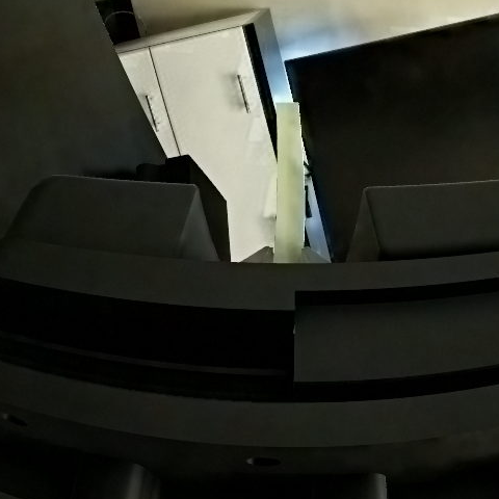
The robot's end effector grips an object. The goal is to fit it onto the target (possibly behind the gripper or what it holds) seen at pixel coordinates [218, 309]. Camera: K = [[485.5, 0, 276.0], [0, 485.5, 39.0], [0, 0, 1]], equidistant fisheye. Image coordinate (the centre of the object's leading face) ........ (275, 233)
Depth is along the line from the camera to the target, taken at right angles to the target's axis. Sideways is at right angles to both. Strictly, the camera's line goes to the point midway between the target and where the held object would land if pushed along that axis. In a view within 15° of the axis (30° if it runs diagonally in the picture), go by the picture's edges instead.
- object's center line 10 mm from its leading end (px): (299, 233)
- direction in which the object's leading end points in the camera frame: [-1.00, 0.00, 0.03]
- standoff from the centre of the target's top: 30.2 mm
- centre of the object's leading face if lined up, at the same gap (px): (289, 299)

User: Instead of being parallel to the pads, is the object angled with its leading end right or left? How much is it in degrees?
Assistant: 90° left

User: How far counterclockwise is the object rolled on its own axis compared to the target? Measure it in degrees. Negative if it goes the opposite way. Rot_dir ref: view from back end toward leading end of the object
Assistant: -3

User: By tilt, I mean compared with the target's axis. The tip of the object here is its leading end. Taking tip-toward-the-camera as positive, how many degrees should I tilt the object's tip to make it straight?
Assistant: -9 degrees

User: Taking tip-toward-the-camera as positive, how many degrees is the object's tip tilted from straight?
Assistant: 9 degrees

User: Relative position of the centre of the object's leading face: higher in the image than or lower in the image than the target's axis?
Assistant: higher

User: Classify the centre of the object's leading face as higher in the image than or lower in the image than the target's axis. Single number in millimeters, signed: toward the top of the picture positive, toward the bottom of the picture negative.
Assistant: 28.4

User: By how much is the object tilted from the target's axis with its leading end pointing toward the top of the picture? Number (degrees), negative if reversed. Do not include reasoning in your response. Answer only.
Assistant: 11

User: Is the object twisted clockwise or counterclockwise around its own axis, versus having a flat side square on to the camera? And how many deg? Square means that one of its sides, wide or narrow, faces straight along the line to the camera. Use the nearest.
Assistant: 22° clockwise
